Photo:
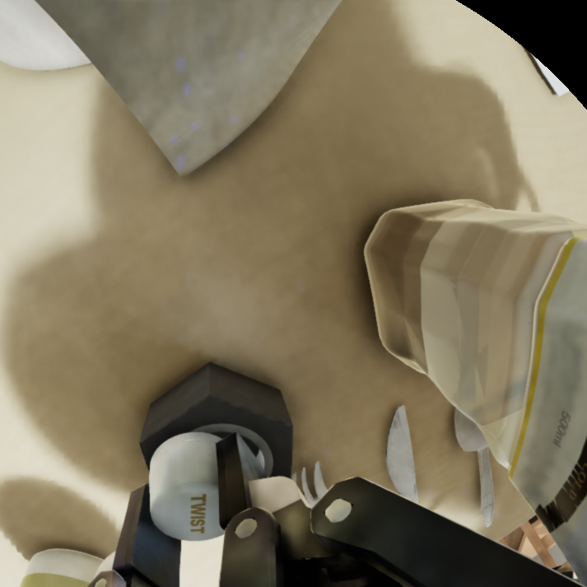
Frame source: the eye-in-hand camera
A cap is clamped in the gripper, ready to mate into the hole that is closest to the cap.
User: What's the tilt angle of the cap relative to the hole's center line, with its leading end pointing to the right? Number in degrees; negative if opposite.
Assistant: -5

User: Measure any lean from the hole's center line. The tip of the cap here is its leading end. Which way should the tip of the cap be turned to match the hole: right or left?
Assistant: Right

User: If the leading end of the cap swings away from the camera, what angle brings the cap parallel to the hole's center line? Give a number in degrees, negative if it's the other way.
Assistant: 1

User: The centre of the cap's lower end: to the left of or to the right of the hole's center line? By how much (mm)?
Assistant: 9.3 mm left

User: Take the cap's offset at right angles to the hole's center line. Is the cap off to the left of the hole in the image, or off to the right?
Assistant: It's off to the left.

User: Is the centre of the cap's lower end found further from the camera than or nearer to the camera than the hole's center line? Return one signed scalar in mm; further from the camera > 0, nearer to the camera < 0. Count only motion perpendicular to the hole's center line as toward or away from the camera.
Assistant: -1.9

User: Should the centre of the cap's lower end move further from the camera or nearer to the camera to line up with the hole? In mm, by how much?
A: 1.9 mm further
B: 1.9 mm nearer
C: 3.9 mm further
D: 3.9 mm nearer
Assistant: A

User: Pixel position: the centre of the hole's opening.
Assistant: (220, 469)

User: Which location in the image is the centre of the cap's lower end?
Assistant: (194, 468)

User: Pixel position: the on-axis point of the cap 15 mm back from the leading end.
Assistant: (196, 499)

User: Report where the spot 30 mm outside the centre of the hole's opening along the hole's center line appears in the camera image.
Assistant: (222, 535)

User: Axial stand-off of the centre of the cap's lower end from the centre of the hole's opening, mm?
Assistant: 2.0 mm

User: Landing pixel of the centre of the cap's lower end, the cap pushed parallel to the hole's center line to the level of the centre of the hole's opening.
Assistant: (194, 464)
